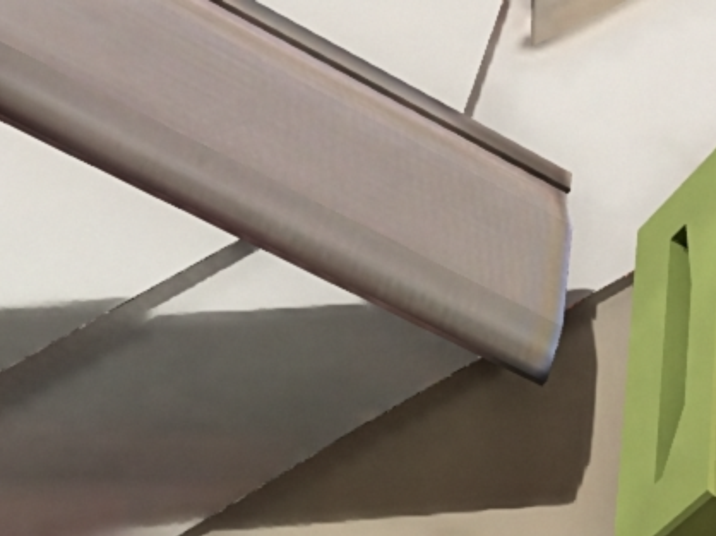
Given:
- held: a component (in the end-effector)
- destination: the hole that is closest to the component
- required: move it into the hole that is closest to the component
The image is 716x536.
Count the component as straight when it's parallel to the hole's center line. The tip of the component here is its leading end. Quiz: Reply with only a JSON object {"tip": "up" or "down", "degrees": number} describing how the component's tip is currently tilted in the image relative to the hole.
{"tip": "down", "degrees": 2}
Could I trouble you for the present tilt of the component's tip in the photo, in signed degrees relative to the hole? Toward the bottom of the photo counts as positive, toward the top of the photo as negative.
+2°
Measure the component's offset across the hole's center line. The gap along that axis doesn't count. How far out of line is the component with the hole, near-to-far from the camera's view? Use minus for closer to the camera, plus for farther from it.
+30 mm
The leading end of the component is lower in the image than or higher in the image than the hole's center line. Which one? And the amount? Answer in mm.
Higher, 2 mm
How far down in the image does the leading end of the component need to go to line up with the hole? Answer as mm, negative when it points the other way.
2
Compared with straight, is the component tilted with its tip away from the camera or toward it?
It's tilted with its tip away from the camera.
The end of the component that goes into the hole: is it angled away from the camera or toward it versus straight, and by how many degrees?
Away from the camera, 2°
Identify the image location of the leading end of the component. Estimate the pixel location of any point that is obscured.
[561, 274]
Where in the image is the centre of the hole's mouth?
[675, 344]
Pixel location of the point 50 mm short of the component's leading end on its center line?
[164, 68]
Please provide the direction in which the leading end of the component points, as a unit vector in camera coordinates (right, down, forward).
[0.83, 0.35, 0.44]
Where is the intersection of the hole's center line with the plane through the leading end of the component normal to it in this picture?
[646, 331]
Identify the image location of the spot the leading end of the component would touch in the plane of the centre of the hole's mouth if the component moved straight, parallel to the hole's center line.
[588, 286]
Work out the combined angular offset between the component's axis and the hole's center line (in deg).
3 degrees
